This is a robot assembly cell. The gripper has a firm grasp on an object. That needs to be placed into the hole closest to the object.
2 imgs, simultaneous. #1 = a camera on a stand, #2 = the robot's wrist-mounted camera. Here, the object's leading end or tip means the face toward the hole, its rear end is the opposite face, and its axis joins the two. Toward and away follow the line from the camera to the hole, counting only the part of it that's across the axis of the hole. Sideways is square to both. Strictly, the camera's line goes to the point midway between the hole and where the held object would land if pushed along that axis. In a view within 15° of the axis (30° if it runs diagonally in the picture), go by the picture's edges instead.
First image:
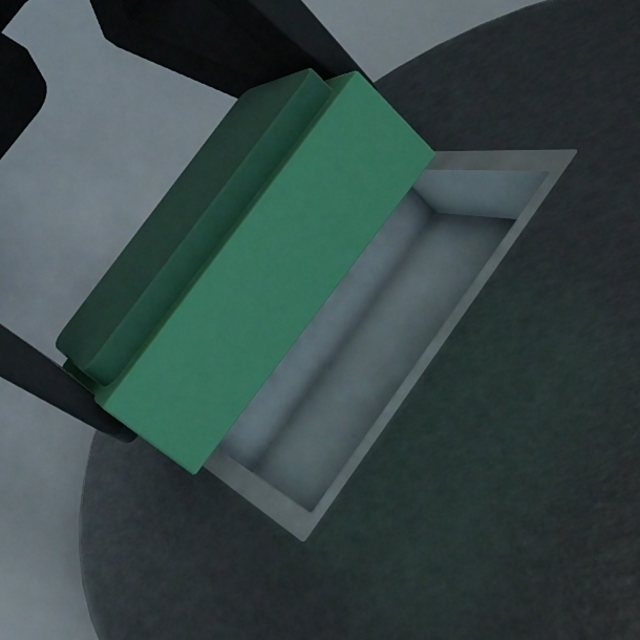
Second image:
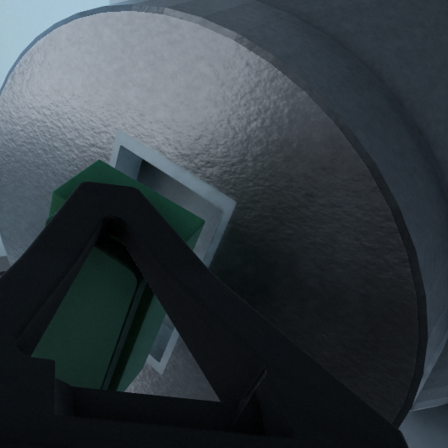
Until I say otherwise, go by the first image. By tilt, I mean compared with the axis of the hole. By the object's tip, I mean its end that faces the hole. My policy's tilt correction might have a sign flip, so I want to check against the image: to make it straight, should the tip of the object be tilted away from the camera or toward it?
The tip should be tilted away from the camera.

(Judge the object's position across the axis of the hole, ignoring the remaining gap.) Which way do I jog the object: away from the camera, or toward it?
toward

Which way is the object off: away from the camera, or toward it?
away

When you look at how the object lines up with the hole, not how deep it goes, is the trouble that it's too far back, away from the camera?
Yes

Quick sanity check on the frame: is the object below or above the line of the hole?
Below

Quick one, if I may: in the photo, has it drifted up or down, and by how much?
Down, 8.2 mm
